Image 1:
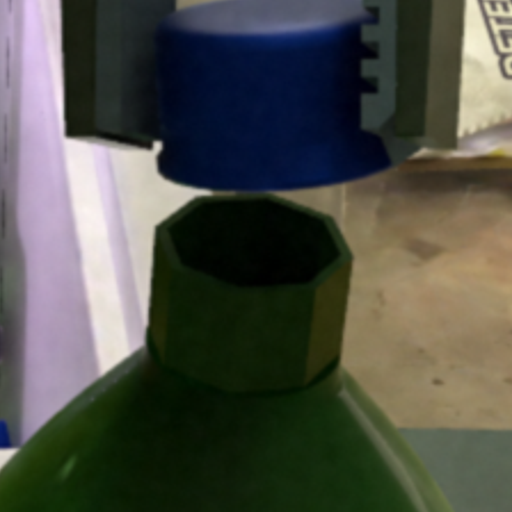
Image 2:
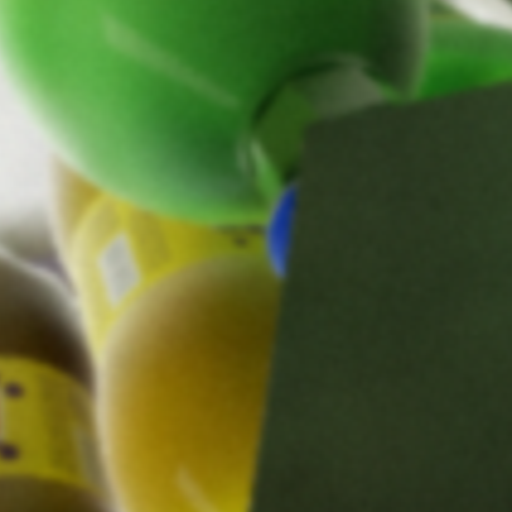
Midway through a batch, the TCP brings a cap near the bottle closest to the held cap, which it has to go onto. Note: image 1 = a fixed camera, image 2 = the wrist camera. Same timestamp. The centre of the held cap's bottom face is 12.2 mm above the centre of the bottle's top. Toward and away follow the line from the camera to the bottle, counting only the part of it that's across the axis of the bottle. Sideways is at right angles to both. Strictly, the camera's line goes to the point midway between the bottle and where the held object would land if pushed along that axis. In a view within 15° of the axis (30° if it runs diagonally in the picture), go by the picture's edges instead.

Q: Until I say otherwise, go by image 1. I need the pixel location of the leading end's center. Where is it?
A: (284, 157)

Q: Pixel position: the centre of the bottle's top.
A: (254, 241)

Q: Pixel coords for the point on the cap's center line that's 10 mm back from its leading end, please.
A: (278, 79)

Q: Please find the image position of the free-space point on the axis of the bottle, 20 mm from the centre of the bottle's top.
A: (268, 103)

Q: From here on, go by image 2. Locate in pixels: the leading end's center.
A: (390, 216)

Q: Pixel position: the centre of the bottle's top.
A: (366, 183)

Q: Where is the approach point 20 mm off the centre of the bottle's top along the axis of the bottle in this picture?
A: (432, 255)

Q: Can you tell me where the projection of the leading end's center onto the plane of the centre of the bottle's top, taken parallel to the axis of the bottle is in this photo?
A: (353, 175)

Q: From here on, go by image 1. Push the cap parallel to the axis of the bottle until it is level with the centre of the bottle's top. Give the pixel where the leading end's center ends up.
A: (275, 240)

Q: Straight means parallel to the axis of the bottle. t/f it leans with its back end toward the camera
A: false

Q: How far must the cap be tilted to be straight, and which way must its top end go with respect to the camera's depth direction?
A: 14 degrees, top end toward the camera

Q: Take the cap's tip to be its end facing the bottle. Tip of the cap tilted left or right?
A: Right

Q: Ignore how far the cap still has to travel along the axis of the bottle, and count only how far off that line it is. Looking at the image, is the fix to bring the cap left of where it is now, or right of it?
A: The fix is to bring it left.

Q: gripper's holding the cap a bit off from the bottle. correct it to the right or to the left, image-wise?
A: to the left

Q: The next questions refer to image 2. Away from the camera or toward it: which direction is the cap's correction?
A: Away from the camera.

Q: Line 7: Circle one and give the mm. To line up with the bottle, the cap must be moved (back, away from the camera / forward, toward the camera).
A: Back, away from the camera, 2.6 mm
